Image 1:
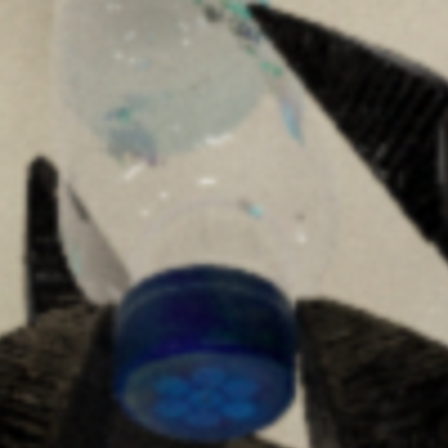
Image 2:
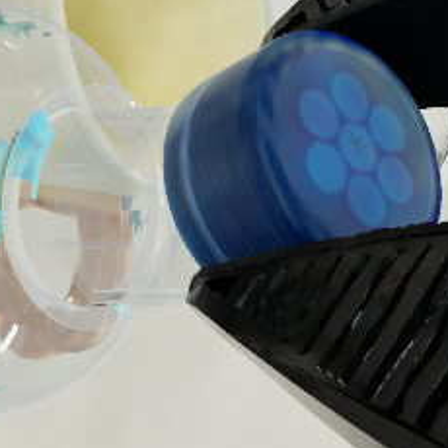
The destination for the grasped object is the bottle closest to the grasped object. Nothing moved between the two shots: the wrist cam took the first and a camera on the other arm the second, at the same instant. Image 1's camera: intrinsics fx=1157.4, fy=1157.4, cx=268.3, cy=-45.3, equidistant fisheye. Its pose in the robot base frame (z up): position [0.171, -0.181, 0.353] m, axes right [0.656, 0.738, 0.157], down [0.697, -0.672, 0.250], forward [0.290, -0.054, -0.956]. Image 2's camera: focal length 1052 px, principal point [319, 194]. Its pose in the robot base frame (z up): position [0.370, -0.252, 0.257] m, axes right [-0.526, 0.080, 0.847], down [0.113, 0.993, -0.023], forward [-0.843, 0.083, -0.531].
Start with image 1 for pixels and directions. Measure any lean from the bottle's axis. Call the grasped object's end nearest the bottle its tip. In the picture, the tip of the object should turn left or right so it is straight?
left
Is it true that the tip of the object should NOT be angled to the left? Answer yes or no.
no
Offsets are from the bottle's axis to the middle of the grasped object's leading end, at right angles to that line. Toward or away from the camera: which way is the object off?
Toward the camera
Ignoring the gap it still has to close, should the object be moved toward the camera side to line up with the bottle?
No
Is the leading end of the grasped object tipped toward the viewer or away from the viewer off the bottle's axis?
toward
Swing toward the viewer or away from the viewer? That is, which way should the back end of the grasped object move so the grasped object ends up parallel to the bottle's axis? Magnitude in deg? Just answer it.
19° toward
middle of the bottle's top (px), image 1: [222, 310]
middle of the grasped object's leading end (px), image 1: [205, 319]
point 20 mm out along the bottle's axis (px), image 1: [237, 372]
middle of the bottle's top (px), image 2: [191, 205]
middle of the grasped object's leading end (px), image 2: [265, 193]
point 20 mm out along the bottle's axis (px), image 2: [329, 202]
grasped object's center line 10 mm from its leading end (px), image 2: [319, 166]
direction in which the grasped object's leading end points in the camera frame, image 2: [-0.67, 0.31, 0.68]
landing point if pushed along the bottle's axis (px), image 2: [215, 194]
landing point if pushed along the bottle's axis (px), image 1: [200, 296]
